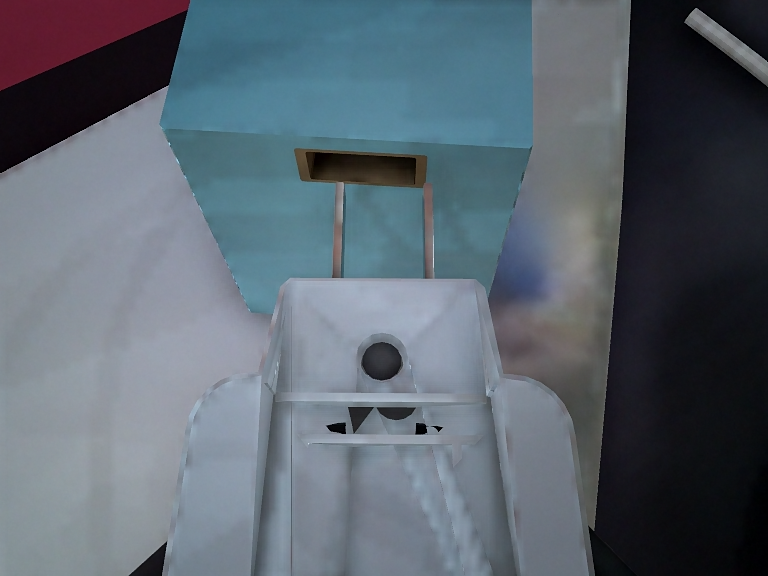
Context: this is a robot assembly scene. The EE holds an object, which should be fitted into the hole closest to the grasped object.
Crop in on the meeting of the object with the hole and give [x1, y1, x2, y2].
[230, 116, 690, 576]
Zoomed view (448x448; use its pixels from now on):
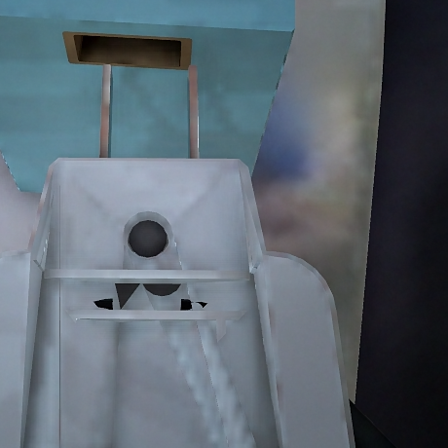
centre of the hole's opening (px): (128, 51)
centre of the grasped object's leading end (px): (150, 72)
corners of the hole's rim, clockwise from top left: (73, 34), (181, 40), (180, 67), (78, 61)
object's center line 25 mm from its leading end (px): (148, 233)
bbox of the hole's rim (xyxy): [73, 34, 181, 67]
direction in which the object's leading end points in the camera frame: [0.01, -0.93, 0.36]
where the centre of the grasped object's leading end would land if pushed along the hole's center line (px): (151, 51)
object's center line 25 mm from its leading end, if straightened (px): (135, 229)
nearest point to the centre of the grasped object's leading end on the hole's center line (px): (125, 71)

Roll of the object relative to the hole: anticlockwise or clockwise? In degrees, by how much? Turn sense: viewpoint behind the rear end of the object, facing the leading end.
clockwise, 1°

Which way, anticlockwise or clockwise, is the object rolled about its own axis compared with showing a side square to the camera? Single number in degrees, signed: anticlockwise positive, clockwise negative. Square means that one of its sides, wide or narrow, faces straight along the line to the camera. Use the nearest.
1

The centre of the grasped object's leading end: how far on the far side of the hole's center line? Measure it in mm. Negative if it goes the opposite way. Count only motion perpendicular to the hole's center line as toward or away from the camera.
-0.6

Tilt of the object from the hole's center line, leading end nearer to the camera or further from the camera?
nearer

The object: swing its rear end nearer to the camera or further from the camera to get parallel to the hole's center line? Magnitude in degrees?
nearer, 3°

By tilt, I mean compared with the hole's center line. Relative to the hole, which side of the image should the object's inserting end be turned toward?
Right
